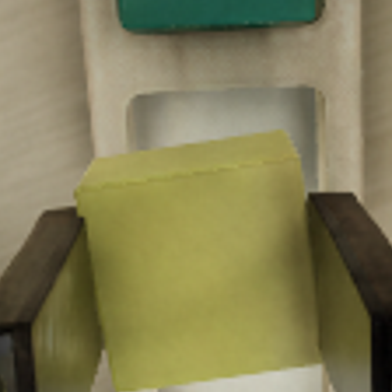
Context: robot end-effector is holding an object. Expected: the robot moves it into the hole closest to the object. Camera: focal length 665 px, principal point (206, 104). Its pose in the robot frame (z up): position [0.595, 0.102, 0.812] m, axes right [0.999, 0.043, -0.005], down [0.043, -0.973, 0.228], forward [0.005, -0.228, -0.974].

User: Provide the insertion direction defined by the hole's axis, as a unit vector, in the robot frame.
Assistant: [0.00, 0.00, -1.00]
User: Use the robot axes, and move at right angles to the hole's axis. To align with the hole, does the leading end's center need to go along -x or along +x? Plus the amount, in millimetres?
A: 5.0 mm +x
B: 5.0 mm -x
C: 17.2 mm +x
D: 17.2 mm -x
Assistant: A
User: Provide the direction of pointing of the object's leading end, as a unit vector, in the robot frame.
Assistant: [0.00, -0.04, -1.00]
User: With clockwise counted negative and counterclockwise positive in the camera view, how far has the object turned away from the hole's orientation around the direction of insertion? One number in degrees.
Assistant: +6°
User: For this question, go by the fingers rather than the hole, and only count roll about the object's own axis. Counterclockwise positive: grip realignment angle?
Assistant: -5°
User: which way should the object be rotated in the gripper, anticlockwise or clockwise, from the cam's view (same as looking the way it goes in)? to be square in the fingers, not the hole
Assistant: clockwise
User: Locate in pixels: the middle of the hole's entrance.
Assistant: (229, 182)
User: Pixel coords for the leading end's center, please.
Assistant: (204, 235)
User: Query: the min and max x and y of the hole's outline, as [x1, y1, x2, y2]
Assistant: [124, 83, 329, 274]
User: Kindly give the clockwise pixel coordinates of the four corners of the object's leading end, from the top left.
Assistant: (91, 157), (286, 126), (311, 309), (127, 336)
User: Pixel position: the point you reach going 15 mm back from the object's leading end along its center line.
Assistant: (203, 275)
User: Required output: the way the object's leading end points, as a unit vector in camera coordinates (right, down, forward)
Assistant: [0.00, -0.19, 0.98]
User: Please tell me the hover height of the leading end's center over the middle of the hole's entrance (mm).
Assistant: 25.9 mm
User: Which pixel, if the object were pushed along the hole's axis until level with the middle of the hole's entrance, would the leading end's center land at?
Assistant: (205, 181)
